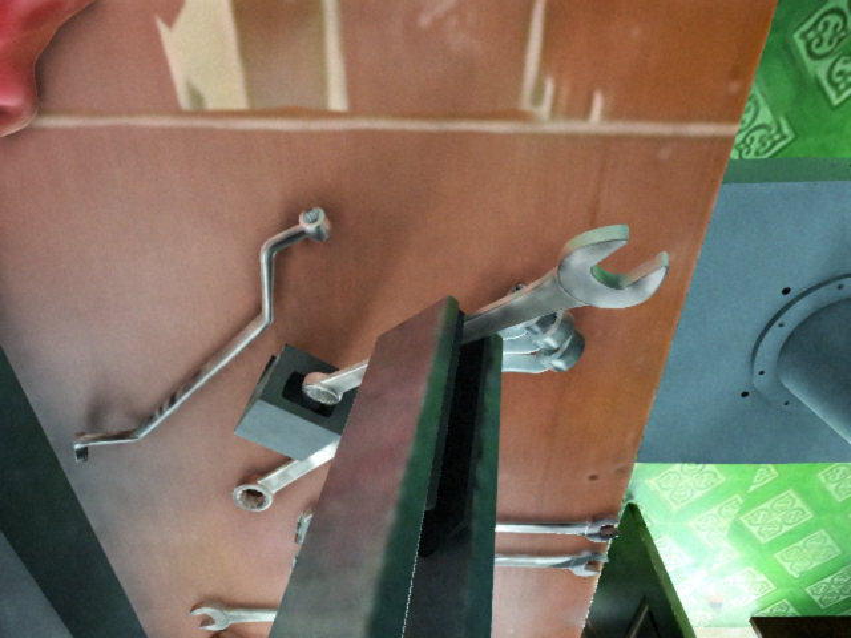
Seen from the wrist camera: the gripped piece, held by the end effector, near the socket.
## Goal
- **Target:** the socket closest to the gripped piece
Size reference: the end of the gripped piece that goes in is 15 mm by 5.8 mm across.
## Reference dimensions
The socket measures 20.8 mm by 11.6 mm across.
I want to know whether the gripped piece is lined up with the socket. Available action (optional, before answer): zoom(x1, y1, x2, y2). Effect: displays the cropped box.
zoom(280, 340, 430, 490)
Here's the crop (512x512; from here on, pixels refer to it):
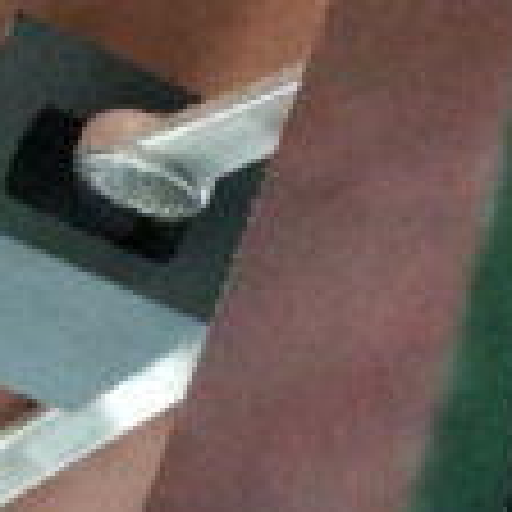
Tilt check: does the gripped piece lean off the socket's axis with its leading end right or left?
Left
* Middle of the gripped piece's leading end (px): (111, 180)
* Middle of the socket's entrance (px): (105, 184)
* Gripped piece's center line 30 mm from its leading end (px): (265, 116)
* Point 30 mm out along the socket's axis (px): (194, 99)
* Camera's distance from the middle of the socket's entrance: 19.2 cm
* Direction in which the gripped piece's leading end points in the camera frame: [-0.66, 0.31, 0.68]
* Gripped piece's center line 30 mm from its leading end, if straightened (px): (201, 93)
